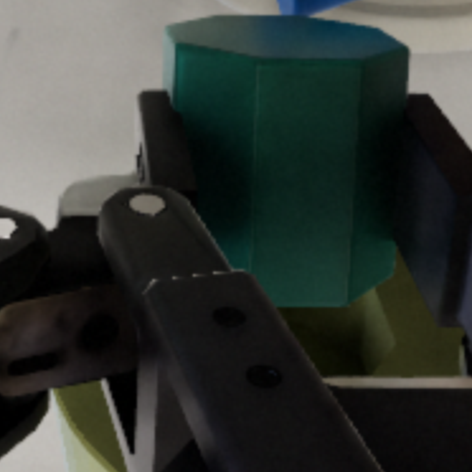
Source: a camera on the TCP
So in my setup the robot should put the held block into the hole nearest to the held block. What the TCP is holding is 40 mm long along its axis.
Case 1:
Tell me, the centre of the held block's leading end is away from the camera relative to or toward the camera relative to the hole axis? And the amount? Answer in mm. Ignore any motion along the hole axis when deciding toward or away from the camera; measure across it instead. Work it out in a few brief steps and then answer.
Leading end at (271, 259), hole at (269, 317)
Gap along the axis ≈ 14.4 mm
Pushed straight in, it lands at (270, 315)
Its miss has a component of 2.1 px away from the camera
Scale that way ≈ 4.31 px/mm
Offset = 2.1 / 4.31 = 0.5 mm
Answer: away, 0.5 mm
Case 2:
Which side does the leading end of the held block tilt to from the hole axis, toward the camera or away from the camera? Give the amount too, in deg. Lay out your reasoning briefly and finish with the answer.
If it were straight, the held block would be seen about 44° from end-on
It's seen about 66° from end-on
Its tail end leans 66 - 44 = 22° away from the camera, so its leading end points toward the camera
Answer: toward, 22°
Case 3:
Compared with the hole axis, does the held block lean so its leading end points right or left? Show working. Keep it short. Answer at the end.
Leading end at (271, 259)
30 mm back along its center line: (280, 92)
If it were straight, that would be at (273, 124)
The difference has a component of 7.0 px right
At about 6.27 px/mm, that's 7.0 / 6.27 = 1.1 mm
Its tail end leans asin(1.1 / 30) = 2° that way, so its leading end points left
Answer: left
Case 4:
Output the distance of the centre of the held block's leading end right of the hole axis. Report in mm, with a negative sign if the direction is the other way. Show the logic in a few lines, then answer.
Leading end at (271, 259), hole at (269, 317)
Gap along the axis ≈ 14.4 mm
Pushed straight in, it lands at (270, 315)
Its miss has a component of 1.8 px right
Scale that way ≈ 5.59 px/mm
Offset = 1.8 / 5.59 = 0.3 mm
Answer: 0.3
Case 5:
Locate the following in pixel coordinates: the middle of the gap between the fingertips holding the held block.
(275, 138)
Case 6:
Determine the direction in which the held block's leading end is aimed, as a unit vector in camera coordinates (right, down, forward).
[-0.01, 0.97, 0.22]
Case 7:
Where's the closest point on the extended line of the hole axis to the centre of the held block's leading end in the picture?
(269, 261)
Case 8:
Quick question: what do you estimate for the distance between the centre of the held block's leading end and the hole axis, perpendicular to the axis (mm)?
0.6 mm
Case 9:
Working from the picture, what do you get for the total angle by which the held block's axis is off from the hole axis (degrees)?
23°
